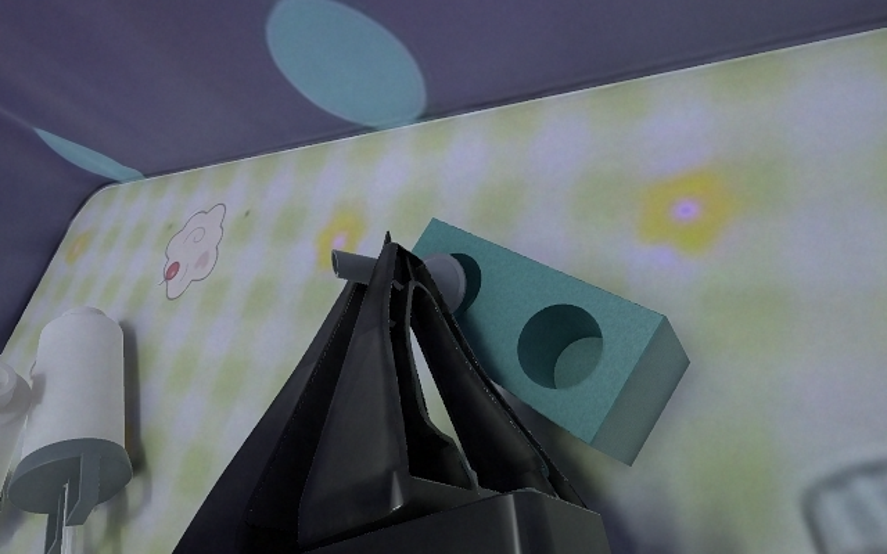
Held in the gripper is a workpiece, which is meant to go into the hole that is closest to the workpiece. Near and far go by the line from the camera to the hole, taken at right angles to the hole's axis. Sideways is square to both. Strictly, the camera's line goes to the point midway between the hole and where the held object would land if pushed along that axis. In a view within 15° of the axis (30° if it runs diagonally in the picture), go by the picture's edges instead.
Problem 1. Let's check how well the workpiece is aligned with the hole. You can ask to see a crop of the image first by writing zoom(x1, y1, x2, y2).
zoom(240, 100, 540, 400)
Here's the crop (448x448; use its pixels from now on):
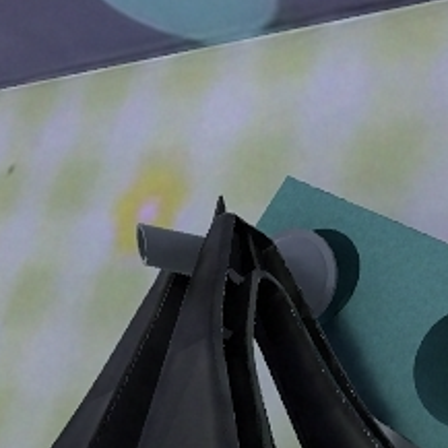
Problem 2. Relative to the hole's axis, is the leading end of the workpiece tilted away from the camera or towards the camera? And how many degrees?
11° away
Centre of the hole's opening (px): (311,277)
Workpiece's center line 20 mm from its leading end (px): (237,265)
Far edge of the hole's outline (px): (279,253)
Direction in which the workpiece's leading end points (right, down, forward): [0.51, 0.13, 0.85]
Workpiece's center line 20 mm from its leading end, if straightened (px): (238,235)
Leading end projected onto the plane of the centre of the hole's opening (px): (307,287)
